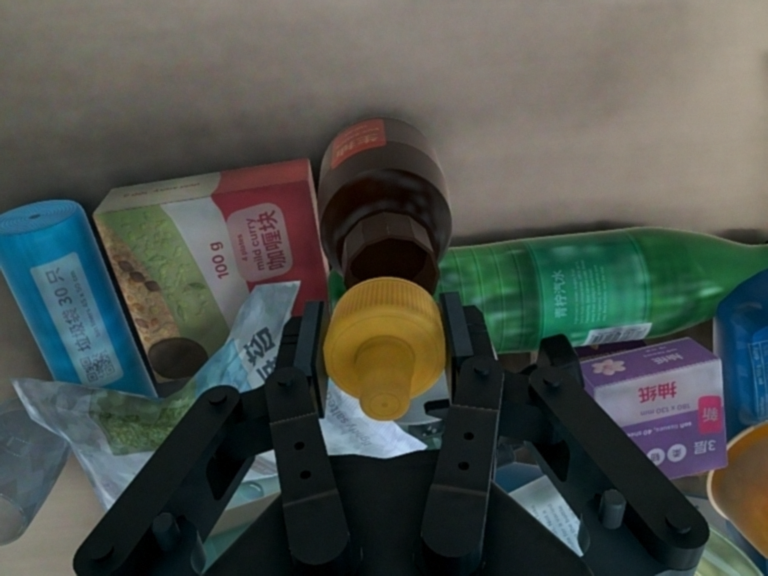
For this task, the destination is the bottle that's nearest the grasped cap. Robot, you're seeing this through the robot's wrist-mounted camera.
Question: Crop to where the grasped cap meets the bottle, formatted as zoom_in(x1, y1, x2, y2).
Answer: zoom_in(240, 230, 500, 490)
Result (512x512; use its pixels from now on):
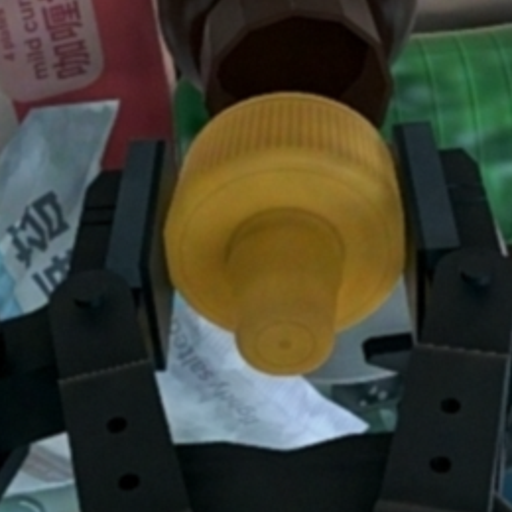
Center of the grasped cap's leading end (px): (288, 180)
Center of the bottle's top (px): (300, 94)
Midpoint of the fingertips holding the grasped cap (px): (283, 190)
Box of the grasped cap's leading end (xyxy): [181, 89, 393, 262]
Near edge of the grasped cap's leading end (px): (270, 90)
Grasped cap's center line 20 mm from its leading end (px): (290, 249)
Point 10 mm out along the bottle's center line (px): (306, 122)
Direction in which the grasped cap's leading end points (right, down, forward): [-0.02, -0.53, 0.85]
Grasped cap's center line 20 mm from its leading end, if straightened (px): (299, 248)
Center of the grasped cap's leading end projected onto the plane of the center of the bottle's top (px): (282, 148)
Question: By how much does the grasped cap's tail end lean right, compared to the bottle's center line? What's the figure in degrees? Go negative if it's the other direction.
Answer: -4
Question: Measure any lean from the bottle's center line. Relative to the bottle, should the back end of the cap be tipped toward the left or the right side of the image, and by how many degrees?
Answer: Toward the right side, 4 degrees
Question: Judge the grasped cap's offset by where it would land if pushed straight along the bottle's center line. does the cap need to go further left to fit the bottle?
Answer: no
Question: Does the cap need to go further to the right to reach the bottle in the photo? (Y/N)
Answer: Y
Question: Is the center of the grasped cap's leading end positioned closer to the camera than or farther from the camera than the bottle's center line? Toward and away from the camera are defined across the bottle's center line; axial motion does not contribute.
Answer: Farther
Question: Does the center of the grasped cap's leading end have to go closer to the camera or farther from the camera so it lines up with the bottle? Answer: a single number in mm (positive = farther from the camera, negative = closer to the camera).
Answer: -11.0
